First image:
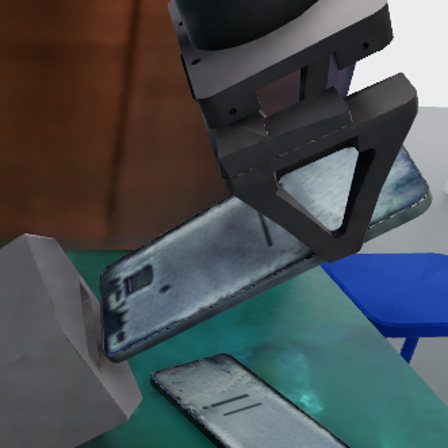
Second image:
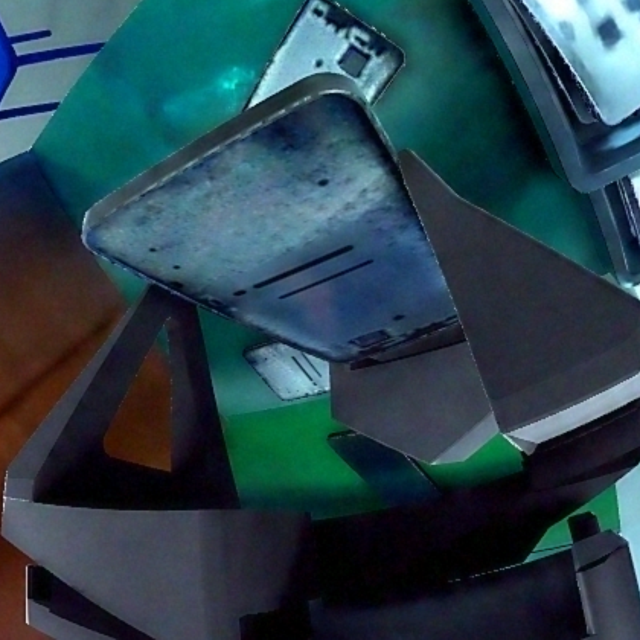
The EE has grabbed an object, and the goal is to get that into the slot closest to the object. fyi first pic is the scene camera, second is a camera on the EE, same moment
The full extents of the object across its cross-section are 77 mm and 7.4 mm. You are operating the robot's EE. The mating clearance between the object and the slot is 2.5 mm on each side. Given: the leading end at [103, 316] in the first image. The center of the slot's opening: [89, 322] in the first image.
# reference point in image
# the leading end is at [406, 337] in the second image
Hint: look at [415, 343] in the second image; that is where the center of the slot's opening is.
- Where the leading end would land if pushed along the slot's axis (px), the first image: [91, 323]
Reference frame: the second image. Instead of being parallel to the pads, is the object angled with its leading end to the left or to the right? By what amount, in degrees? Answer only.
Left, 1°
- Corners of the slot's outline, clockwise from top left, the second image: [348, 350], [487, 310], [492, 333], [350, 371]
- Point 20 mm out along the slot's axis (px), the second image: [399, 335]
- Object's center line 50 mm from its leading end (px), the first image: [183, 274]
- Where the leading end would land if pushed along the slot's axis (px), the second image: [412, 340]
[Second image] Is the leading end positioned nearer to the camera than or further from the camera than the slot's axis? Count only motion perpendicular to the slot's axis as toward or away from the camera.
Further
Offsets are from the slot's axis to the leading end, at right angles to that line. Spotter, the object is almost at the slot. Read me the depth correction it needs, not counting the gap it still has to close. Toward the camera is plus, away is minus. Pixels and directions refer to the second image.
+2.4 mm
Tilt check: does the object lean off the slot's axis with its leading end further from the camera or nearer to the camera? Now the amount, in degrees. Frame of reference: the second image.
Further, 9°
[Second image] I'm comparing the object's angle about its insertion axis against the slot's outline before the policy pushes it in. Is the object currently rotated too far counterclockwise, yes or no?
Yes.
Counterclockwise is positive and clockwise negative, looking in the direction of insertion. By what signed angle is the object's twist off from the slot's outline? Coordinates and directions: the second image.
+8°
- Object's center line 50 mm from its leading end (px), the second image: [372, 311]
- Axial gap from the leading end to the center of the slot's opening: 8.3 mm
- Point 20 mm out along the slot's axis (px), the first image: [120, 304]
